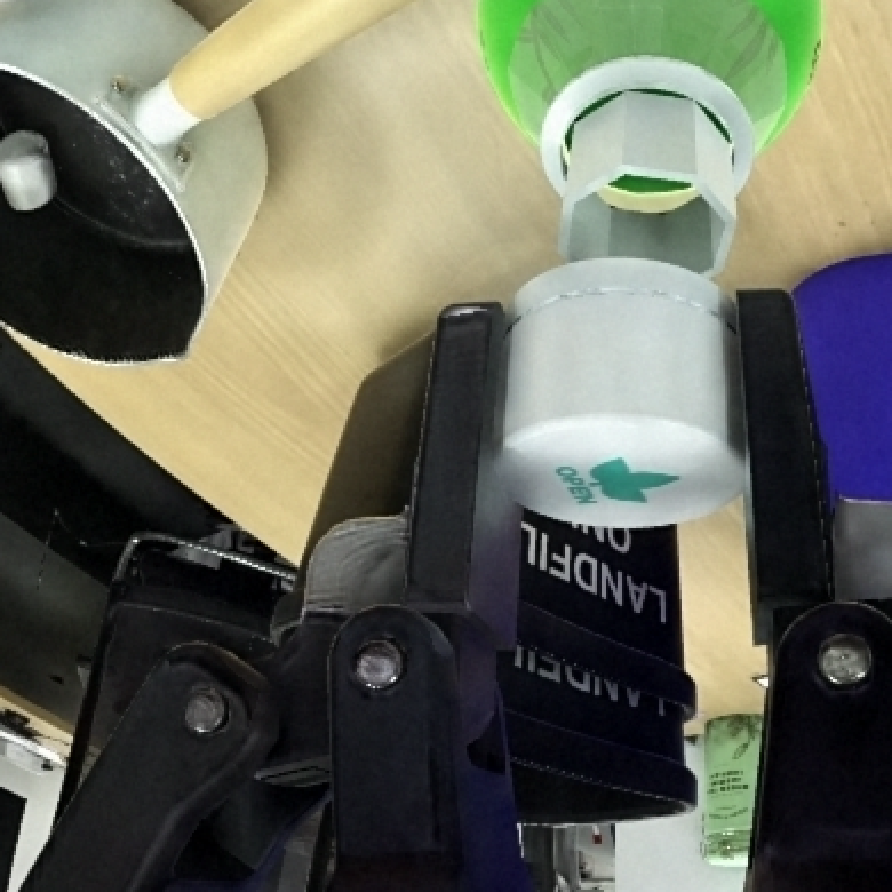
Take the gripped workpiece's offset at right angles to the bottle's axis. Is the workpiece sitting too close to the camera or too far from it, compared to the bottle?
Too far

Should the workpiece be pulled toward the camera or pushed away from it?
pulled

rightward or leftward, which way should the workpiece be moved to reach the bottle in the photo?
rightward

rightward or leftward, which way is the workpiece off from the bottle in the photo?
leftward

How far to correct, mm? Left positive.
-2 mm

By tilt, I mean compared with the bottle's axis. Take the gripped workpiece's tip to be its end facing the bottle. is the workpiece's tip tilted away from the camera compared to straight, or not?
no
